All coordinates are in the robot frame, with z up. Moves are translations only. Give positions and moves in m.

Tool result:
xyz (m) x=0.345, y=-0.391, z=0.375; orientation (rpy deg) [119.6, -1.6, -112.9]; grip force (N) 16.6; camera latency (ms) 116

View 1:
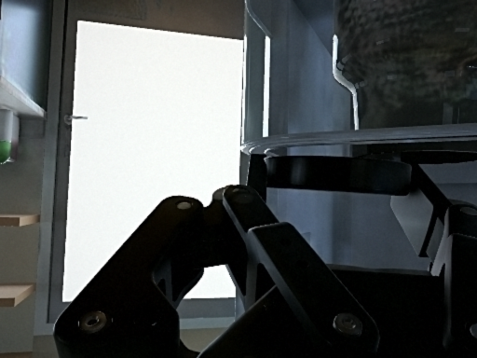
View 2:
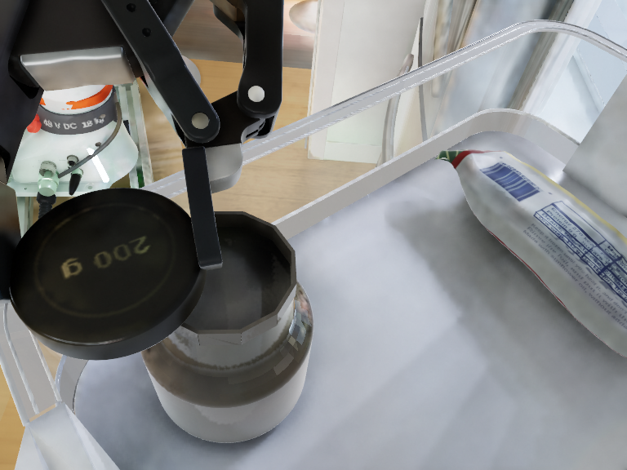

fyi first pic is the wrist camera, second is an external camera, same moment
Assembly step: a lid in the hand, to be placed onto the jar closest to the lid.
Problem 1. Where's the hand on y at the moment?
-0.391
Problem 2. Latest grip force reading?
16.6 N
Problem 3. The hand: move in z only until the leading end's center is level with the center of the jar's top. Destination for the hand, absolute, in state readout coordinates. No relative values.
x=0.345, y=-0.391, z=0.372
